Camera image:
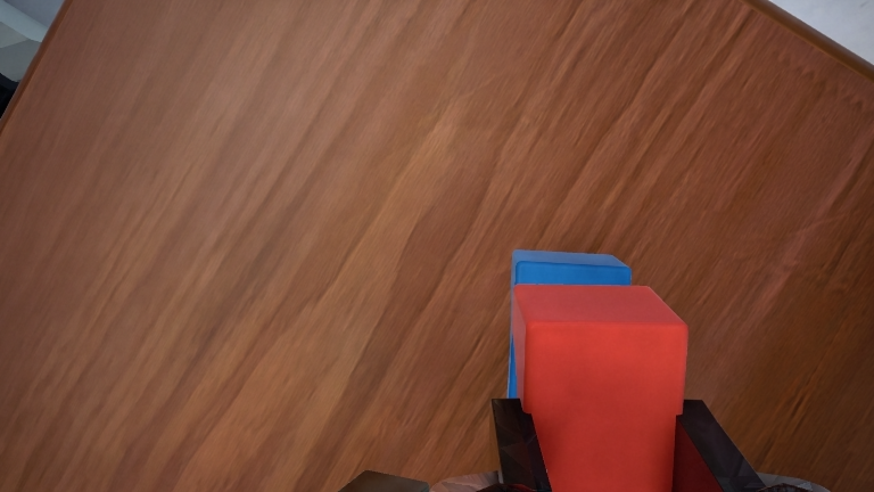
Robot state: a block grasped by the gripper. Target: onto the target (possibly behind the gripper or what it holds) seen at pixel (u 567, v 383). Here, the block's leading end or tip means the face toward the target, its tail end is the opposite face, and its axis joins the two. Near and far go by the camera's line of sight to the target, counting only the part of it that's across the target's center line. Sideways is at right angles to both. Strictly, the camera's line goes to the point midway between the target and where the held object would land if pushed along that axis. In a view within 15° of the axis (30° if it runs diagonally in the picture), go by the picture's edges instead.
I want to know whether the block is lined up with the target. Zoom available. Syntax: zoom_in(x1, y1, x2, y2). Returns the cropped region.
zoom_in(450, 150, 790, 490)
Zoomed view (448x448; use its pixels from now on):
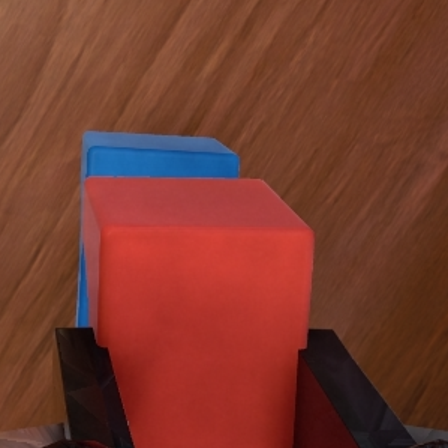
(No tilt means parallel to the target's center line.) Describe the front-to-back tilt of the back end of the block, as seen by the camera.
Leaning away from the camera
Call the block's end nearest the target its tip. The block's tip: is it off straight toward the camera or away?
Toward, by 6°.
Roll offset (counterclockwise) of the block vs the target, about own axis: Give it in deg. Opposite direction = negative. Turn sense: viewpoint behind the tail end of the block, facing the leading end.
+2
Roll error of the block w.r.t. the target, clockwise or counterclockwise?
Counterclockwise
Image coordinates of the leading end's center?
(165, 351)
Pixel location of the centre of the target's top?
(154, 307)
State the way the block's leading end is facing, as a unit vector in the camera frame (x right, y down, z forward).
[0.01, -0.20, 0.98]
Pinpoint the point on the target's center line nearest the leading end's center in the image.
(170, 349)
